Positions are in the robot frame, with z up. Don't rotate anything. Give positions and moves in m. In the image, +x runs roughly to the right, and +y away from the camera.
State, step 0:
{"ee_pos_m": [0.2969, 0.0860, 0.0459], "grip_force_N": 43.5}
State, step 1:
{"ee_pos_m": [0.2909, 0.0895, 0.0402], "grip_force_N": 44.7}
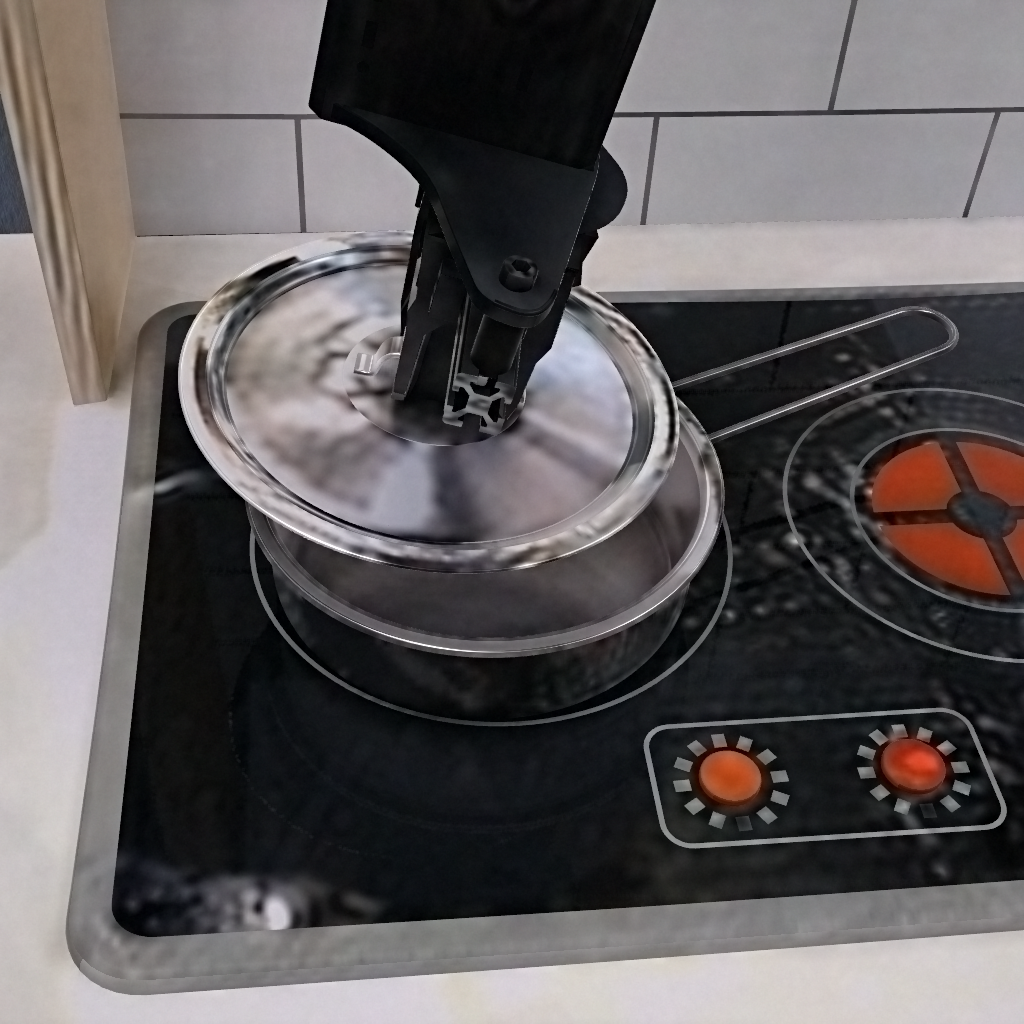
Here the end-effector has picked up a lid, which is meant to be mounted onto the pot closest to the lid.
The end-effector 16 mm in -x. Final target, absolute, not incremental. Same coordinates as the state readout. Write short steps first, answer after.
Now at [0.2909, 0.0895, 0.0402]
Move by [-0.0160, 0.0000, 0.0000]
x: 0.2909 - 0.0160 = 0.2749
y: 0.0895 + 0.0000 = 0.0895
z: 0.0402 + 0.0000 = 0.0402
So: [0.2749, 0.0895, 0.0402]

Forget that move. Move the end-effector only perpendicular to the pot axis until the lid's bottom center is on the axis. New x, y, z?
[0.3025, 0.0850, 0.0402]

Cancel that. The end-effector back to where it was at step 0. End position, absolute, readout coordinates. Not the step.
[0.2969, 0.0860, 0.0459]
